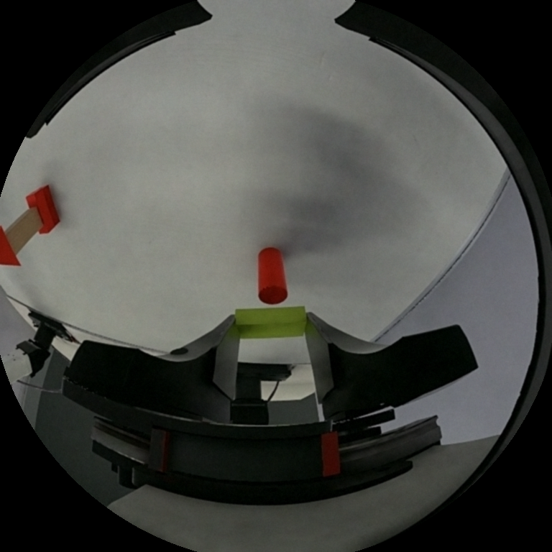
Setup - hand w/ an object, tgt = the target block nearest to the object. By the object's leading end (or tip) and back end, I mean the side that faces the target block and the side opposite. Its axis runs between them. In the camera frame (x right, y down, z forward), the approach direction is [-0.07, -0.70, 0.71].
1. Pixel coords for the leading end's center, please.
(270, 316)
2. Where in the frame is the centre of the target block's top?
(273, 296)
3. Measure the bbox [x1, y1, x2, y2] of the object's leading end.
[235, 305, 304, 324]
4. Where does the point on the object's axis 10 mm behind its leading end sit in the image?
(271, 327)
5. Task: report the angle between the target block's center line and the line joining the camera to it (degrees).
51°
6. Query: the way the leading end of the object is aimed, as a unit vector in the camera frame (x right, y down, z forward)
[-0.05, -0.75, 0.66]
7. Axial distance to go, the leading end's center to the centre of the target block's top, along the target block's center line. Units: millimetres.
19 mm
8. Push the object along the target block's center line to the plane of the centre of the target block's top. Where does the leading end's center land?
(269, 297)
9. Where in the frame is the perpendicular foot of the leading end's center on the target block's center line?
(274, 314)
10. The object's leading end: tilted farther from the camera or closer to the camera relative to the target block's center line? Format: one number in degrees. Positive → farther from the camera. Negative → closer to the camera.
-4
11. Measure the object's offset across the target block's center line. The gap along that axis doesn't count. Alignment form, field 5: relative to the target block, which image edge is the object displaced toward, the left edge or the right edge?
Left edge
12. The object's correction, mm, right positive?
3 mm
